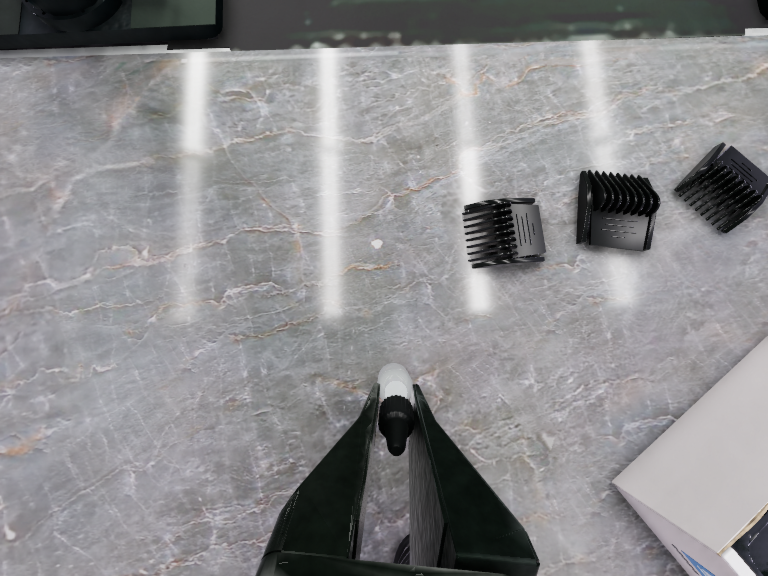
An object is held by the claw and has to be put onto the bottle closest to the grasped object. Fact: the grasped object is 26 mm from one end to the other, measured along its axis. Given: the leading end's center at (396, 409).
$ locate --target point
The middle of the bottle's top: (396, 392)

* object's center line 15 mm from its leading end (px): (396, 432)
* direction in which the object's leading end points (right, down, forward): [0.03, -0.22, 0.98]
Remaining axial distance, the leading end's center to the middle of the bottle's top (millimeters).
Unclear when looking along the axis: about 8 to 25 mm. A side view would help.
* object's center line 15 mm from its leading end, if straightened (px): (397, 419)
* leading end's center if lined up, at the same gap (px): (397, 400)
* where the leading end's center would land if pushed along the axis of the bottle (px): (394, 401)
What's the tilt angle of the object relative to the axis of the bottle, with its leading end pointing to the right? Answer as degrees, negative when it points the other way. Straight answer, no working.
2
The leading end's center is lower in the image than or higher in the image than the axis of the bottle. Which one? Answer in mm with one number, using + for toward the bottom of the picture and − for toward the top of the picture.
4.1
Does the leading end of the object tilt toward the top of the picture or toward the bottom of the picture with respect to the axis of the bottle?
up
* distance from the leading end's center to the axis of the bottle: 4.1 mm
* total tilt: 20 degrees
